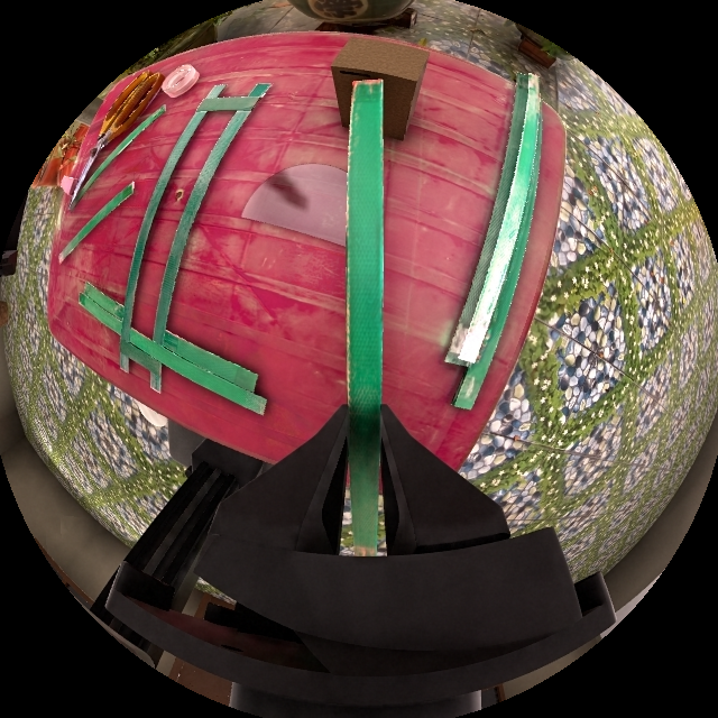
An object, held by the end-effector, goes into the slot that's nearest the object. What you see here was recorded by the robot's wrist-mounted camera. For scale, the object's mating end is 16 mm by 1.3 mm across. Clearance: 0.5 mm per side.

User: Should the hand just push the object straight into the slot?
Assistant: No. Tilt the object's back end 16° left and 8° away from the camera, pivoting on its leading end. Roll it 7° clockwise, as seen from its back end. Shift the object 8 mm left and 3 mm away from the camera. Then slide it straight in.

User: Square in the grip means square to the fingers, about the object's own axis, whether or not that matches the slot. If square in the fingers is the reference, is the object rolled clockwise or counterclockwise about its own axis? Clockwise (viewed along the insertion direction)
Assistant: counterclockwise
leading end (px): [367, 80]
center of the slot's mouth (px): [355, 73]
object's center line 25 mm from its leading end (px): [368, 110]
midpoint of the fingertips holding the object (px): [364, 414]
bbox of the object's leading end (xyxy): [353, 79, 382, 82]
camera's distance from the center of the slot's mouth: 16.7 cm
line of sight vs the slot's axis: 45°
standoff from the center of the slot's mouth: 5 mm
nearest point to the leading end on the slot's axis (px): [352, 78]
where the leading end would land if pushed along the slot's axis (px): [370, 75]
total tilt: 18°
